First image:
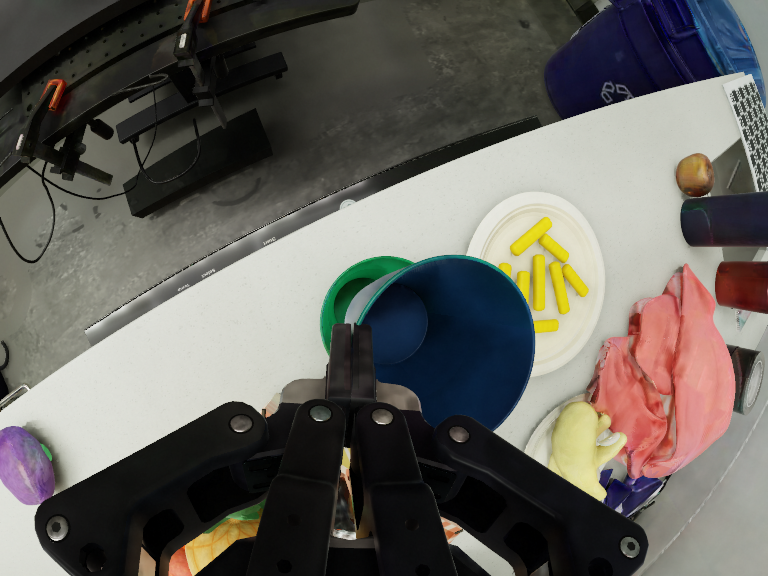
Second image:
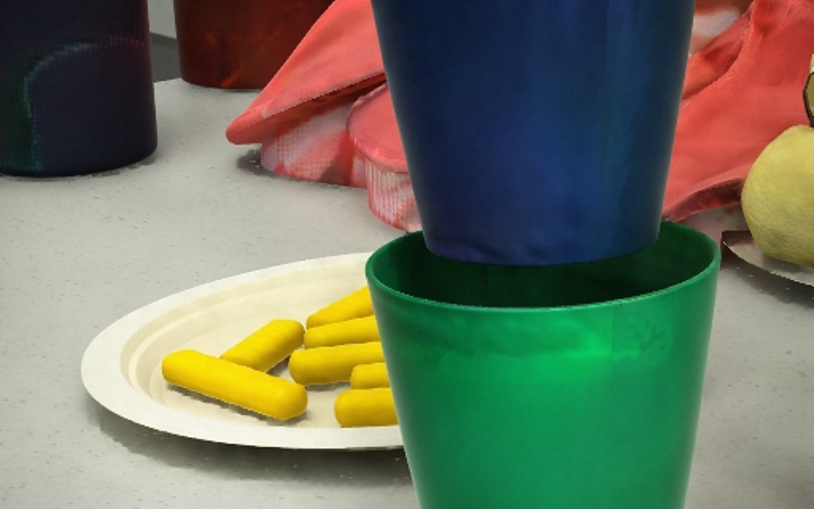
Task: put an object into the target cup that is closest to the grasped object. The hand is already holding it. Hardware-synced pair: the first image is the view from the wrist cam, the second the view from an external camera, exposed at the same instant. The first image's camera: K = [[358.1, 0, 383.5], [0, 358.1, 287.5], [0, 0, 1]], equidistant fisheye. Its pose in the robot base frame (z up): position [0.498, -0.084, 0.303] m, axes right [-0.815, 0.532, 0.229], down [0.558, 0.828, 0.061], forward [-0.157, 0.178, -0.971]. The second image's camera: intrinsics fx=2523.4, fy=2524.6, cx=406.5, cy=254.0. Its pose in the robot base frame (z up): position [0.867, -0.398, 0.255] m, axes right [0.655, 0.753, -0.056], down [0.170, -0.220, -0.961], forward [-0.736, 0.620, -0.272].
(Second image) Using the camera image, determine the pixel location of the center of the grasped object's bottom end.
[541, 241]
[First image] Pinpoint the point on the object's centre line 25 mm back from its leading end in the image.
[401, 332]
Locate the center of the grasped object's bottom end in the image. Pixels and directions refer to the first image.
[387, 323]
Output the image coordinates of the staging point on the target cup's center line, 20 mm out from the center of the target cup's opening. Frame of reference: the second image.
[538, 169]
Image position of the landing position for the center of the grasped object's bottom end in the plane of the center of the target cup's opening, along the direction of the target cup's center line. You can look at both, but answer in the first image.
[386, 322]
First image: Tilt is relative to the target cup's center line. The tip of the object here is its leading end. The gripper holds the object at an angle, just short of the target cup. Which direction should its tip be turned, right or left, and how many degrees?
Right, 3 degrees
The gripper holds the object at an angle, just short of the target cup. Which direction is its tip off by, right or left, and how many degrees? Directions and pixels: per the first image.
Left, 3 degrees
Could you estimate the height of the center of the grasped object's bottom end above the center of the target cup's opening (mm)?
4
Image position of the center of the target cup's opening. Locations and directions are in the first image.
[386, 322]
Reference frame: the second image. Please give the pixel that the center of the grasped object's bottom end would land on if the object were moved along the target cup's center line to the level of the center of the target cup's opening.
[542, 257]
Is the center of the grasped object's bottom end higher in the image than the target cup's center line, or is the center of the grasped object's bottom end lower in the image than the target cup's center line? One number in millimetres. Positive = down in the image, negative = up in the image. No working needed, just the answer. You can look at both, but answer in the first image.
0
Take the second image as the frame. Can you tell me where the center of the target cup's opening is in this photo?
[542, 256]
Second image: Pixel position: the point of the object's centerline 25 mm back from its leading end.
[538, 129]
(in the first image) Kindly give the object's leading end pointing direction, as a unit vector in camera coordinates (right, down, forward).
[-0.28, -0.08, 0.96]
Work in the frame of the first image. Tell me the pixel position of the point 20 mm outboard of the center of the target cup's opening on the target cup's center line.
[395, 328]
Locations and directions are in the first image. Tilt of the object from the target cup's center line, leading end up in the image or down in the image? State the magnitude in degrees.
1° up
